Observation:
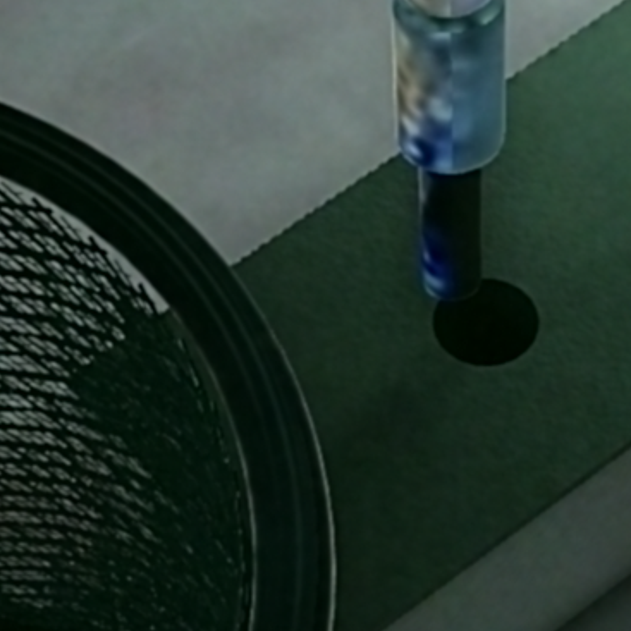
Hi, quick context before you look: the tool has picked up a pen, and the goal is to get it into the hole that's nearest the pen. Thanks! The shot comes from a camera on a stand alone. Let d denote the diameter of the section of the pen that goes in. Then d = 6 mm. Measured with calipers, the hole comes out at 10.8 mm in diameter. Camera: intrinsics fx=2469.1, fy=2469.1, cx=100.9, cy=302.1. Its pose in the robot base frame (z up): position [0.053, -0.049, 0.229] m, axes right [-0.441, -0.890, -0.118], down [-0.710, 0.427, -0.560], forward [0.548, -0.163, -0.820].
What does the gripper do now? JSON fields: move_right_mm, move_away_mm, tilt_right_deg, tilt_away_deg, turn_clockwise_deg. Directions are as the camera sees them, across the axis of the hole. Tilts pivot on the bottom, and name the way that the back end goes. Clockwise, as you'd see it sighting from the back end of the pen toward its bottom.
{"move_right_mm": 3.4, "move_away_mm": 0.5, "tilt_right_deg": 0, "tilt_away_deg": -10, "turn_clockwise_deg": 0}
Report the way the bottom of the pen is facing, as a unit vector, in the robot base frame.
[-0.15, 0.08, -0.98]
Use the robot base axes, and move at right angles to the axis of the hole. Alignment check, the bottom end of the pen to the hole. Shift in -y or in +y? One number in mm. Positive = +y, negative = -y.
-3.1
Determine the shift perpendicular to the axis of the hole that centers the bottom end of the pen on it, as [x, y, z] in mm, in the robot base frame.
[-1.4, -3.1, 0.0]
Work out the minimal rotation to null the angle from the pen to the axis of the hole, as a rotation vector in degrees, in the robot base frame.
[-5, -9, 0]
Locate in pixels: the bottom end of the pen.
(452, 284)
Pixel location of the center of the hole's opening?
(485, 321)
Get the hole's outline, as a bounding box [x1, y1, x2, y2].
[432, 278, 539, 366]
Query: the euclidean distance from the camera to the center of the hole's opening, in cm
25.7 cm
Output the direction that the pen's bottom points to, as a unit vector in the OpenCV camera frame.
[0.11, 0.70, 0.71]
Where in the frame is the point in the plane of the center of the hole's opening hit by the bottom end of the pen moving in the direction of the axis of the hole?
(452, 325)
